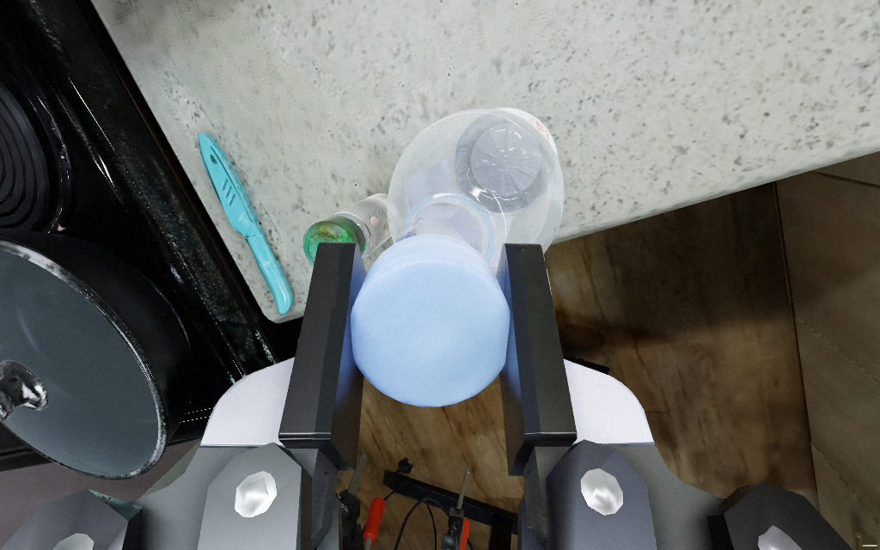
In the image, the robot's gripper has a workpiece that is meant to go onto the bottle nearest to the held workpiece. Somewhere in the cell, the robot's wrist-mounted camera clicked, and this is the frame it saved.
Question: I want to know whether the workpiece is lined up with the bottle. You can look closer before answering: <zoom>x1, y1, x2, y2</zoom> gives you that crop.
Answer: <zoom>330, 110, 600, 380</zoom>
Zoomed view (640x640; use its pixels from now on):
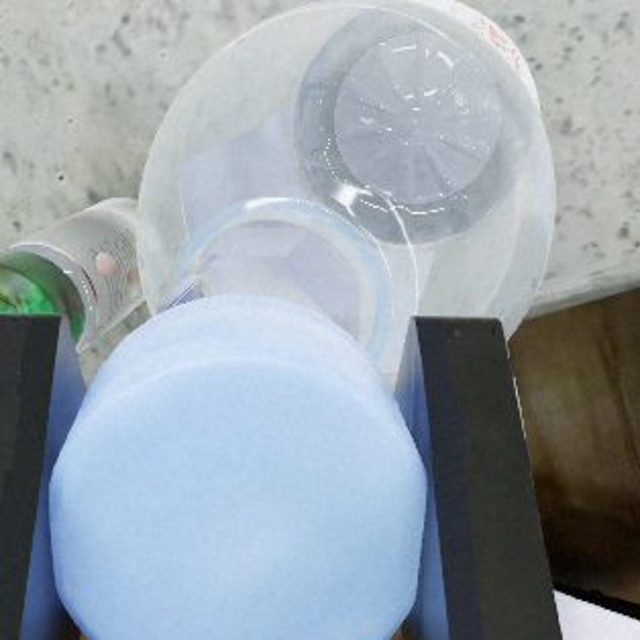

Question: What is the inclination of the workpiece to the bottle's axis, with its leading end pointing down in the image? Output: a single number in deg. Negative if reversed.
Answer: 5

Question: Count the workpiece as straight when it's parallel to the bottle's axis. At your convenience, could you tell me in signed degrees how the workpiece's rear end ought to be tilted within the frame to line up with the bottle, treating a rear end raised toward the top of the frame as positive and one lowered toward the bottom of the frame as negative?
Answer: -5°

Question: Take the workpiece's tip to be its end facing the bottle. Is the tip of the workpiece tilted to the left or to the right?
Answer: The tip is tilted to the left.

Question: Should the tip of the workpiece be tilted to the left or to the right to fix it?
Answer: The tip should be tilted to the right.

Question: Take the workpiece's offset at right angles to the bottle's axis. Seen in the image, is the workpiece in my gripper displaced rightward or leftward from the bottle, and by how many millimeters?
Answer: Rightward, 6.2 mm

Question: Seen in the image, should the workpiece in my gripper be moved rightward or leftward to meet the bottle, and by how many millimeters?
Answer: Leftward, 6.2 mm

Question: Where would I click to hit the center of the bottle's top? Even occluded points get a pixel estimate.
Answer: (248,348)

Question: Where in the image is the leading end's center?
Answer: (239,453)

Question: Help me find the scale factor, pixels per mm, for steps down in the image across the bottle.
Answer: 7.8

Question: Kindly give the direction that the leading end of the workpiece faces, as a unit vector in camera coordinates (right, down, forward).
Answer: [-0.02, -0.29, 0.96]

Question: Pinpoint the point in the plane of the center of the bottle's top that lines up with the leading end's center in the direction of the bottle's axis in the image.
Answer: (298,351)

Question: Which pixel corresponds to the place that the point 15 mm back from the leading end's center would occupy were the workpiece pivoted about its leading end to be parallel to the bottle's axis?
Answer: (192,534)
